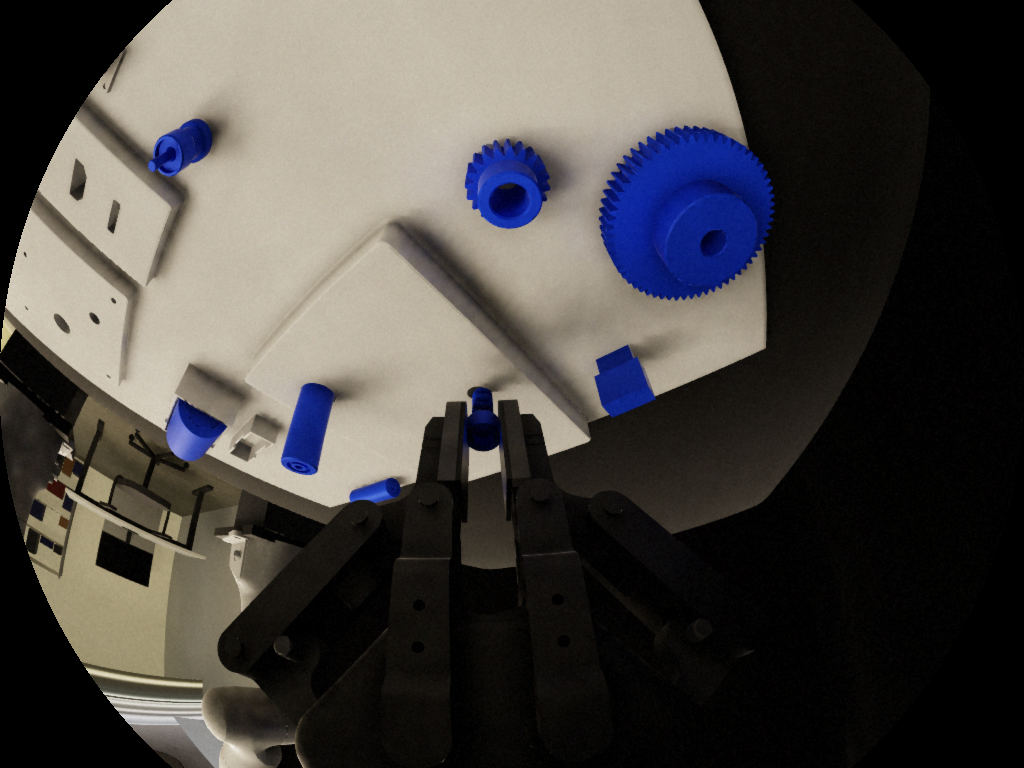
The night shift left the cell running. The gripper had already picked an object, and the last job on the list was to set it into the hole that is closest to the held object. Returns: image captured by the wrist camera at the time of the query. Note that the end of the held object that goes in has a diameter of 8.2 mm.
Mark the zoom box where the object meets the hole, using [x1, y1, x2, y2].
[430, 350, 550, 470]
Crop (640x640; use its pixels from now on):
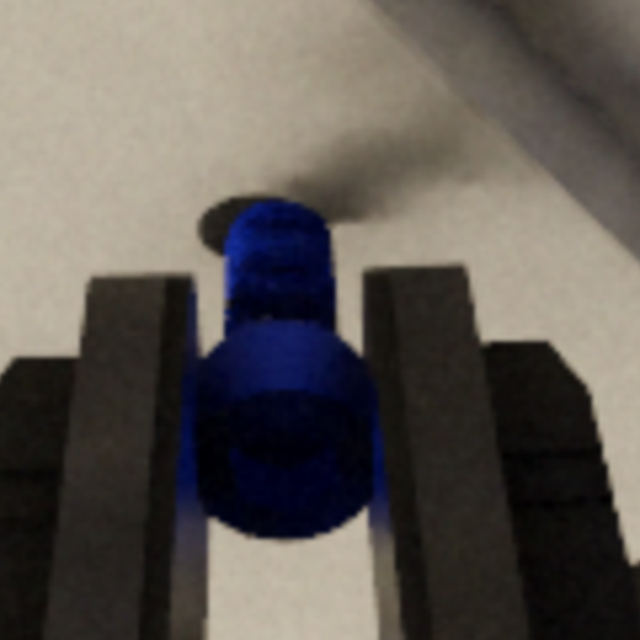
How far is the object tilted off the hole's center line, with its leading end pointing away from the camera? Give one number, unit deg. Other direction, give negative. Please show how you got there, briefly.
If it were straight, the object would be seen about 54° from end-on
It's seen about 31° from end-on
Its rear end leans 54 - 31 = 23° closer to the camera, so its leading end points farther from the camera
=> 23
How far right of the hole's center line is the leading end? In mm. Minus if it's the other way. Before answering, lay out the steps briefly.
Leading end at (279, 241), hole at (256, 230)
Gap along the axis ≈ 3.6 mm
Pushed straight in, it lands at (278, 205)
Its miss has a component of 23.1 px right
Scale that way ≈ 12.67 px/mm
Offset = 23.1 / 12.67 = 1.8 mm
=> 1.8
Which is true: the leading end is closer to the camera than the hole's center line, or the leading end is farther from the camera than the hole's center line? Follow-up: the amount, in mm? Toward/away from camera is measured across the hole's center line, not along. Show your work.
Leading end at (279, 241), hole at (256, 230)
Gap along the axis ≈ 3.6 mm
Pushed straight in, it lands at (278, 205)
Its miss has a component of 25.2 px closer to the camera
Scale that way ≈ 7.57 px/mm
Offset = 25.2 / 7.57 = 3.3 mm
=> Closer, 3.3 mm
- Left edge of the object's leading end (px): (226, 242)
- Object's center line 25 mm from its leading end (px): (284, 437)
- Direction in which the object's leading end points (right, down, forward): [-0.08, -0.49, 0.87]
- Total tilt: 23°
